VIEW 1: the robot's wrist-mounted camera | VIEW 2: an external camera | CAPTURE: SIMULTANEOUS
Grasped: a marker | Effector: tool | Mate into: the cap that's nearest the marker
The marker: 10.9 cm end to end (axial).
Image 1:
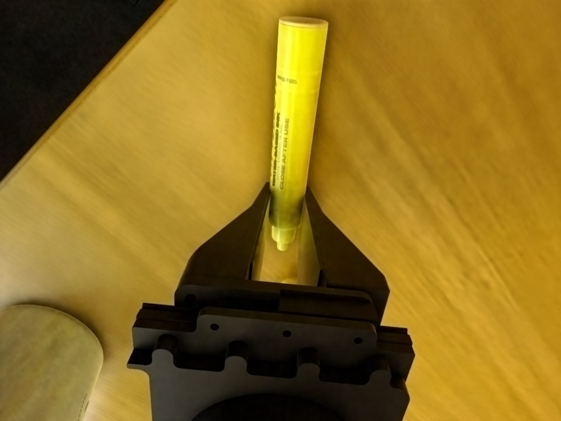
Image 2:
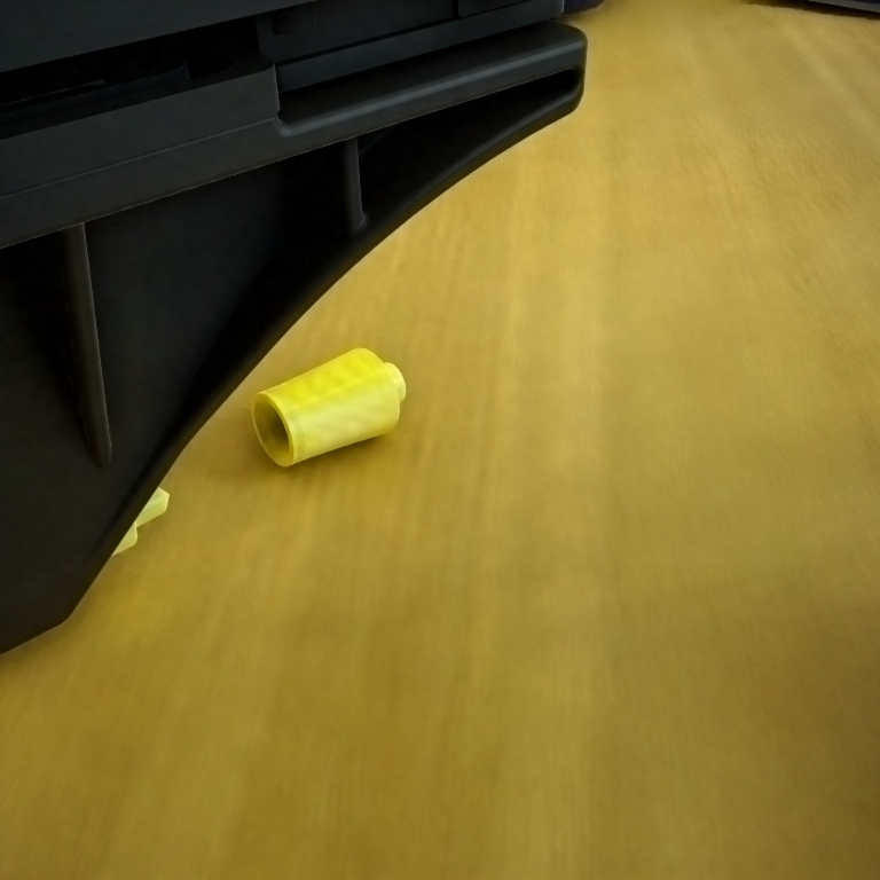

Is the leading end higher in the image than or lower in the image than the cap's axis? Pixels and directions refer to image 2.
Lower

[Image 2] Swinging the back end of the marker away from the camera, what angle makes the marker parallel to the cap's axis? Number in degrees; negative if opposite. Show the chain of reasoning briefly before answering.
Leading end at (169, 494)
10 mm back along its center line: (115, 516)
If it were straight, that would be at (115, 516)
The difference has a component of 0.3 px closer to the camera
At about 1.45 px/mm, that's 0.3 / 1.45 = 0.2 mm
Its back end leans asin(0.2 / 10) = 1° that way, so its leading end points farther from the camera
Answer: 1

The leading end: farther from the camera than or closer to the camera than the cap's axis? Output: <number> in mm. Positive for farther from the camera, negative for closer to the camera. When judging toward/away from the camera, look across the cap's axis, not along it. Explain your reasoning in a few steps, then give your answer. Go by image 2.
Image 2: leading end at (169, 494), cap at (271, 430)
Image 1: leading end at (281, 250), cap at (291, 286)
Let g be the gap along the axis, d the offset away from image 2's camera, and s the offset downward in image 2
s ≈ 3.8 mm
In image 2 it looks 20.7 mm out along the axis: 0.92 g + 0.4 d = 20.7
In image 1 it looks -7.7 mm across the axis (right is positive): 0.7 d - 0.71 s = -7.7
Solving: g = 25.6 mm, d = -7.1 mm
Answer: -7.1

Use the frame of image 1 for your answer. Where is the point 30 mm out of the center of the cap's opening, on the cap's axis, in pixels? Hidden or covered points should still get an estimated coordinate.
(297, 243)

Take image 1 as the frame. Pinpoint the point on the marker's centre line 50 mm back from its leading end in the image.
(289, 164)

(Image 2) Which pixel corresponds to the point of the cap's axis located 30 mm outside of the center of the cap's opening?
(128, 487)

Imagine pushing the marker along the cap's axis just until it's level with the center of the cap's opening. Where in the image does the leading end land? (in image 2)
(293, 442)

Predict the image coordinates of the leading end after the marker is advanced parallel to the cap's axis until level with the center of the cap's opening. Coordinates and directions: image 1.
(277, 287)

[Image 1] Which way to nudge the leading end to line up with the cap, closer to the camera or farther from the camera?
Farther

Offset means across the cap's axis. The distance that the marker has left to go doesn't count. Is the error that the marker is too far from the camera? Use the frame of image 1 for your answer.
No
